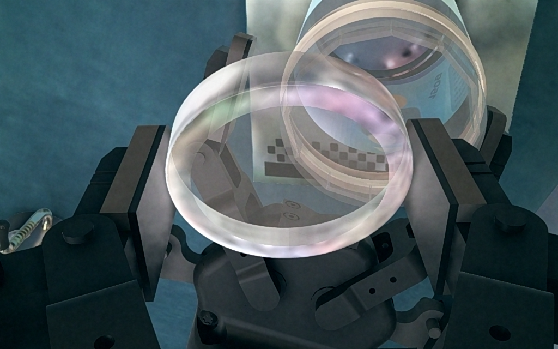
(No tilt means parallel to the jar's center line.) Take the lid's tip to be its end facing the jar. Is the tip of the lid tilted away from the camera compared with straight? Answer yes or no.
no
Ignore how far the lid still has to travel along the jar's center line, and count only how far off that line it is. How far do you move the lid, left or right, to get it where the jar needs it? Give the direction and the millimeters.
21 mm right
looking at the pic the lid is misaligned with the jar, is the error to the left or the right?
to the left
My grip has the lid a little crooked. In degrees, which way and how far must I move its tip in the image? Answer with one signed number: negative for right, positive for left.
-10°
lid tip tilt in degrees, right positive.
-10
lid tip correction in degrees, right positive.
10
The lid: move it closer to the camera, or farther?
Closer
